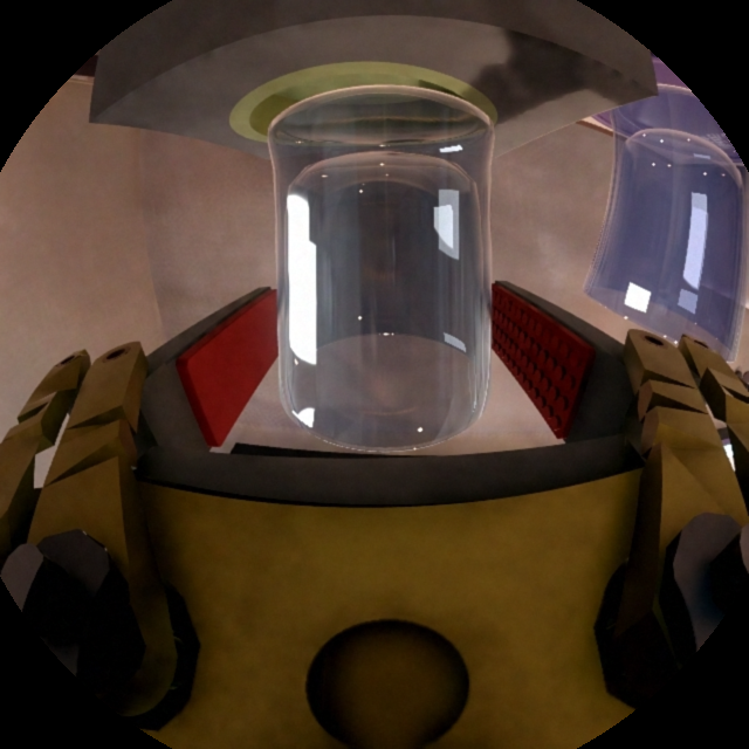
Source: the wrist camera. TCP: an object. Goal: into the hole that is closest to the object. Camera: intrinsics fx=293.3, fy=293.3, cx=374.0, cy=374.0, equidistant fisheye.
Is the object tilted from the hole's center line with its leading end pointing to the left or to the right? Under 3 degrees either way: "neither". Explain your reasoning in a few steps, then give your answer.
Leading end at (381, 123)
50 mm back along its center line: (384, 283)
If it were straight, that would be at (381, 283)
The difference has a component of 2.6 px to the right
At about 3.24 px/mm, that's 2.6 / 3.24 = 0.8 mm
Its rear end leans asin(0.8 / 50) = 1° that way, so its leading end points to the left
Answer: neither
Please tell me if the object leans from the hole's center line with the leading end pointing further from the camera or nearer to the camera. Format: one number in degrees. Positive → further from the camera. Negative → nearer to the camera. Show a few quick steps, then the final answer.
If it were straight, the object would be seen about 72° from end-on
It's seen about 72° from end-on
Its rear end leans 72 - 72 = 0°
Answer: 0
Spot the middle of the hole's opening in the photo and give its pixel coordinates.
(363, 119)
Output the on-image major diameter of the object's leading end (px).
223 px
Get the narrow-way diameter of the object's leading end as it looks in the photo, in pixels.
64 px
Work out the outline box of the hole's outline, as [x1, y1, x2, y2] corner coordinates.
[248, 73, 477, 143]
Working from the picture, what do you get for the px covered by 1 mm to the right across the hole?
3.5
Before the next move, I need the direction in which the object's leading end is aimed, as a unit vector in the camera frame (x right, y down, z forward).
[-0.02, -0.85, -0.52]
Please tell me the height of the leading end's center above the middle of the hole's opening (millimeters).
1.7 mm
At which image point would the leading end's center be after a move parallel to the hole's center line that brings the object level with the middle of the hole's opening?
(381, 118)
